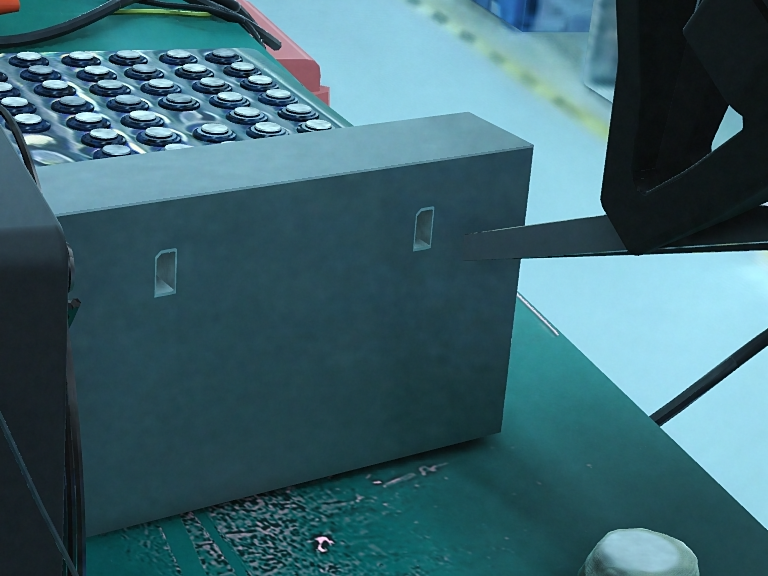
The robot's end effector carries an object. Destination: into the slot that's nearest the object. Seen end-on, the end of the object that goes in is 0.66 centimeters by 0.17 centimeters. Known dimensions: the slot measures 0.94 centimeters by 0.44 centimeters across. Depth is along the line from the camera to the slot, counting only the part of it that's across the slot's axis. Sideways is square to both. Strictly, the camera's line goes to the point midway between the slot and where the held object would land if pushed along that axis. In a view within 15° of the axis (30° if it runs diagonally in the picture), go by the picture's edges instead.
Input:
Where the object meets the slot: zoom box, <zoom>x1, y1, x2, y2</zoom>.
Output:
<zoom>360, 150, 540, 330</zoom>
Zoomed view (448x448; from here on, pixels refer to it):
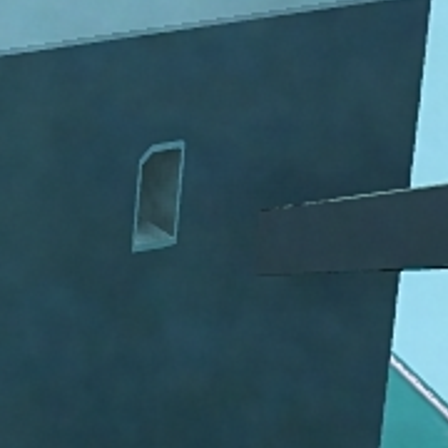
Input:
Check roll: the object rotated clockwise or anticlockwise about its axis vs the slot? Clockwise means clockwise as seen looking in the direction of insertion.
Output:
clockwise
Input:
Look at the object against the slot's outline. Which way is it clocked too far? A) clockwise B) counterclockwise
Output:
A
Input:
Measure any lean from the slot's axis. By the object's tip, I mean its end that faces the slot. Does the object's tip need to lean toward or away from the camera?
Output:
It needs to lean toward the camera.
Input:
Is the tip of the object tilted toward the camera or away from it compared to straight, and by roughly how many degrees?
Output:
Away from the camera, 12.2°
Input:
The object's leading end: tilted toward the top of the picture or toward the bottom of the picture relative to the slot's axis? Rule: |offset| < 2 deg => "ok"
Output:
down
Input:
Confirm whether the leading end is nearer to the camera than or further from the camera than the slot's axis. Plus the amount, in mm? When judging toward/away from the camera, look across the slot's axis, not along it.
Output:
nearer, 1 mm
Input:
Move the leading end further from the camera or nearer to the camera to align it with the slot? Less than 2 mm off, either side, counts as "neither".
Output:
neither
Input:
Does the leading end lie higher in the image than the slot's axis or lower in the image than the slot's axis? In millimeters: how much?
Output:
higher, 1 mm
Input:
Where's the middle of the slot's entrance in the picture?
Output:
(158, 196)
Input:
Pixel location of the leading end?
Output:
(258, 242)
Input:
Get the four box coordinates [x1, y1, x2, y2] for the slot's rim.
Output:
[135, 147, 181, 244]
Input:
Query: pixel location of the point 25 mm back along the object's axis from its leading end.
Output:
(425, 234)
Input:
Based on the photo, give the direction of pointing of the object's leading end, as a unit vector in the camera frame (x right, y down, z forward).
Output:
[-0.54, 0.01, 0.84]
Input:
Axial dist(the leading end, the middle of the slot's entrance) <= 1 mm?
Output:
no
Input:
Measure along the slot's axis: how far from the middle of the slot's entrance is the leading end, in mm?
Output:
17 mm
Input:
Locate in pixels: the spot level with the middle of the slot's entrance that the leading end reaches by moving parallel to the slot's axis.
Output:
(158, 180)
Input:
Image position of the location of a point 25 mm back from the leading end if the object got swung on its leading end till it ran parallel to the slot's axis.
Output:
(423, 344)
